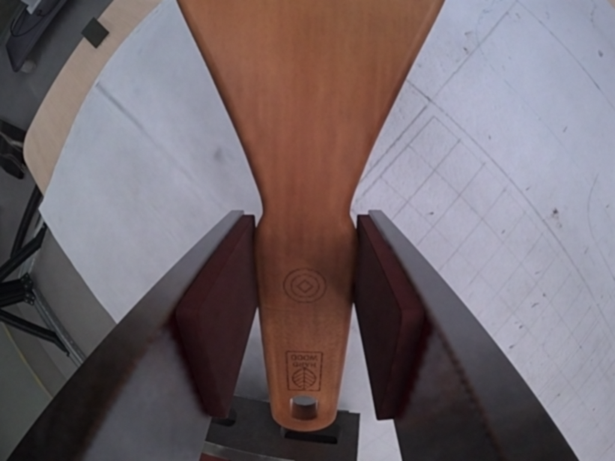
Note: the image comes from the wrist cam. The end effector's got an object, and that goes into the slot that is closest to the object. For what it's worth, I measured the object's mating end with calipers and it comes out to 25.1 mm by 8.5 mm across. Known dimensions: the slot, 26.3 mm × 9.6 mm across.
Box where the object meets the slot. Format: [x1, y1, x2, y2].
[200, 231, 430, 461]
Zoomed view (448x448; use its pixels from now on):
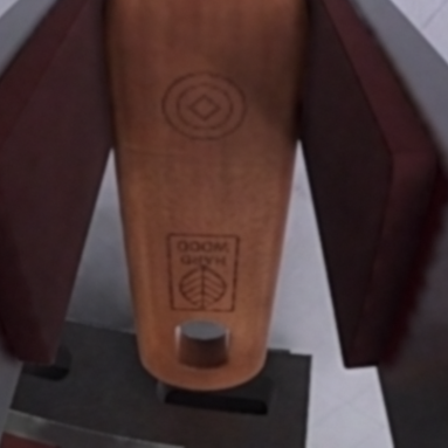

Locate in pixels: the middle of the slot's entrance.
[216, 391]

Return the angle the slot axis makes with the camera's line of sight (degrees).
16 degrees

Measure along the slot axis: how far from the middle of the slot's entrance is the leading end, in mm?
3.2 mm

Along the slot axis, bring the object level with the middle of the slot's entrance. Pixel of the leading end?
[202, 381]

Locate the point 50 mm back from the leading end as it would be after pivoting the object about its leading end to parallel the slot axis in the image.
[202, 279]

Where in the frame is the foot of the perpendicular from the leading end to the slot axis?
[217, 387]

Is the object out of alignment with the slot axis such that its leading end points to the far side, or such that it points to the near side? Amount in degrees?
near side, 10 degrees

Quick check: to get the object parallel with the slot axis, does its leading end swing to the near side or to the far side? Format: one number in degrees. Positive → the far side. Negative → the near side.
10

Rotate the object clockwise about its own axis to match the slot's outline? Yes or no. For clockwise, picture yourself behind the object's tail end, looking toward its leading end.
yes

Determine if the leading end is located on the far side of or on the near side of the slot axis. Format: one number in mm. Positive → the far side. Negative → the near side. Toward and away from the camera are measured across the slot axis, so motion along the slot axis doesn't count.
2.2

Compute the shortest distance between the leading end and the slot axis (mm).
3.9 mm
